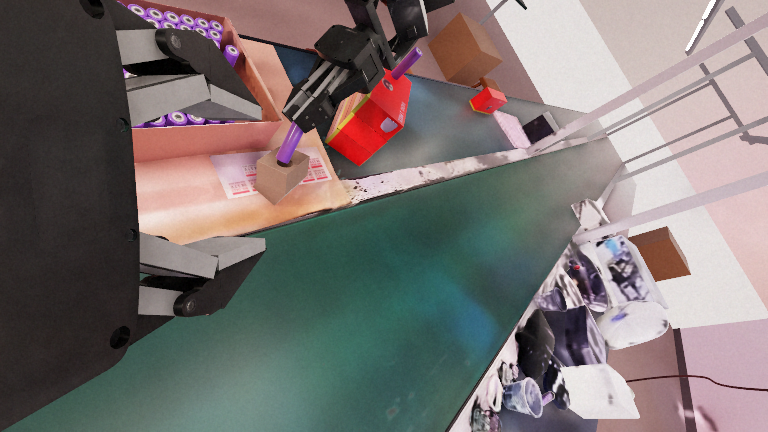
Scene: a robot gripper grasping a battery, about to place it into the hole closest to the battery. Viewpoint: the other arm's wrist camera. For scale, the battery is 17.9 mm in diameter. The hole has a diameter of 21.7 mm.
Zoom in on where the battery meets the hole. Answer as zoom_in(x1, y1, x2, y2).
zoom_in(230, 90, 330, 190)
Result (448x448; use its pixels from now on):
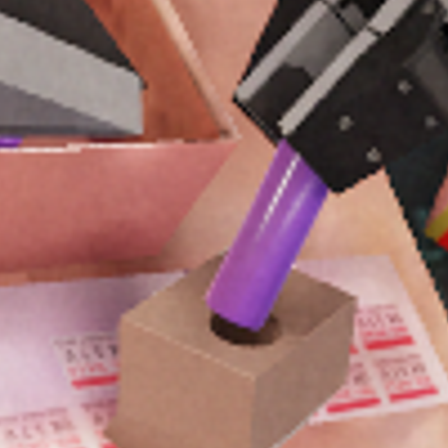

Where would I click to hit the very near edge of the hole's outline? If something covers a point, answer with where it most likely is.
[245, 347]

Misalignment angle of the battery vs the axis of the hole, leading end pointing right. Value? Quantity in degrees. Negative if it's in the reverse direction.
-20

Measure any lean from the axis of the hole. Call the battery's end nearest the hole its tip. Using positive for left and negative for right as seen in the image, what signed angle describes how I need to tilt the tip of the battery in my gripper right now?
-20°

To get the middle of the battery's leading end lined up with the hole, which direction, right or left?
Right

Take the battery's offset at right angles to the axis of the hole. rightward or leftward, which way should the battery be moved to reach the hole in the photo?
rightward

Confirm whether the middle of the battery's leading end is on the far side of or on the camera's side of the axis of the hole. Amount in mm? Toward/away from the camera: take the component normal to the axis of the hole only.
Unclear from this view: somewhere between 12 mm to the camera's side and 1 mm to the camera's side. I'd look again from closer, or from another side.

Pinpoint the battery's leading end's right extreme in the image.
[261, 329]

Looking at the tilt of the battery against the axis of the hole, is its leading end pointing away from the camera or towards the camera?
Towards

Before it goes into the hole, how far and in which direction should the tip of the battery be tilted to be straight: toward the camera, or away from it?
22° away from the camera

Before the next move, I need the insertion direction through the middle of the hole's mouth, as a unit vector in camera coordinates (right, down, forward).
[-0.27, 0.72, 0.64]

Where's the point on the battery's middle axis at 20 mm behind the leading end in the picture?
[261, 257]

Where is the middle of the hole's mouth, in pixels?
[246, 326]

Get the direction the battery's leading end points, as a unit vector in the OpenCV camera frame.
[-0.50, 0.85, 0.19]

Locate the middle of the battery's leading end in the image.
[232, 316]

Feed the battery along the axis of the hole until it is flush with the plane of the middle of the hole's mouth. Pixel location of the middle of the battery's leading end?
[231, 331]
